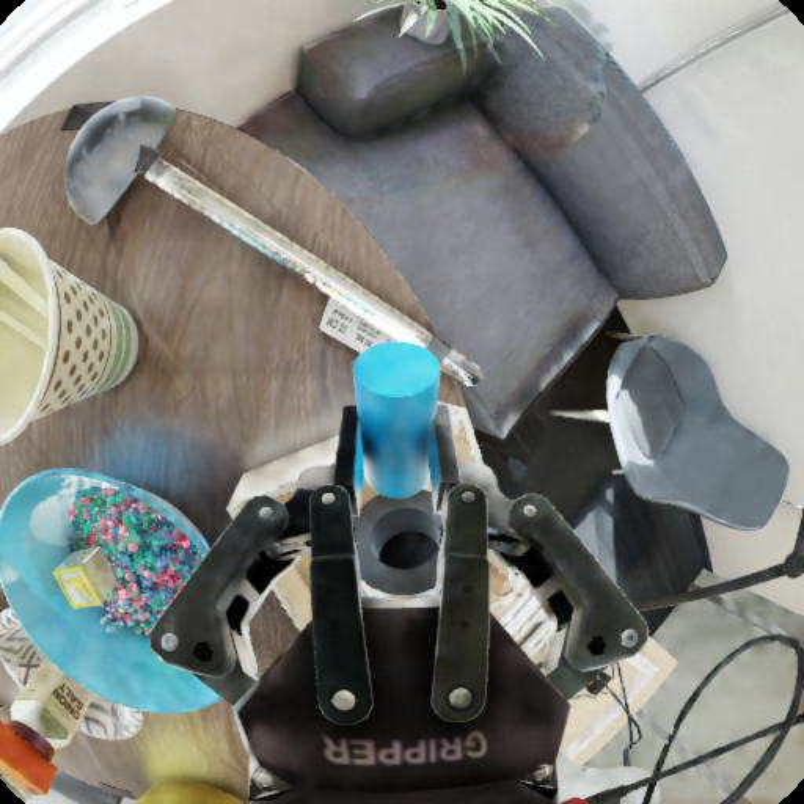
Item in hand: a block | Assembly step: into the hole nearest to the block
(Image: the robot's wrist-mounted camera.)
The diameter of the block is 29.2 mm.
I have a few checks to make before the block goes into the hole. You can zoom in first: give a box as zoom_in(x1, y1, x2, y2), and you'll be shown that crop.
zoom_in(280, 330, 570, 620)
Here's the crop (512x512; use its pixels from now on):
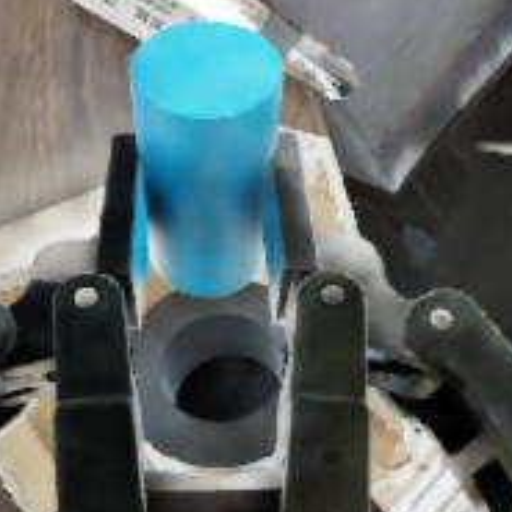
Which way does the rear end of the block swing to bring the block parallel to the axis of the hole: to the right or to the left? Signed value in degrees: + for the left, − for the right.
6
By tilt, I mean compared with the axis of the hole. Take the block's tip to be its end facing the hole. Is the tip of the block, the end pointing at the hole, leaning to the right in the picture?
No
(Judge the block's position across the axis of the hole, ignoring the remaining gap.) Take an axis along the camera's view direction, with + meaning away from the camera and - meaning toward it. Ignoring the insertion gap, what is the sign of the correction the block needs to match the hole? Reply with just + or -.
-
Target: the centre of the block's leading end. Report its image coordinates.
(207, 249)
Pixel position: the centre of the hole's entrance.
(220, 365)
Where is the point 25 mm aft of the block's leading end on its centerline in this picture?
(207, 184)
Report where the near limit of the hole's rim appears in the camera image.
(232, 420)
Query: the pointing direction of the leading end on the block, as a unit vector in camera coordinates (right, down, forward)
[0.00, 0.72, 0.69]
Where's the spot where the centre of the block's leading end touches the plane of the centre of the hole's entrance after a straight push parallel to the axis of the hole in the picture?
(220, 309)
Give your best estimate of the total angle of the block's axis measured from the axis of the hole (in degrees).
7
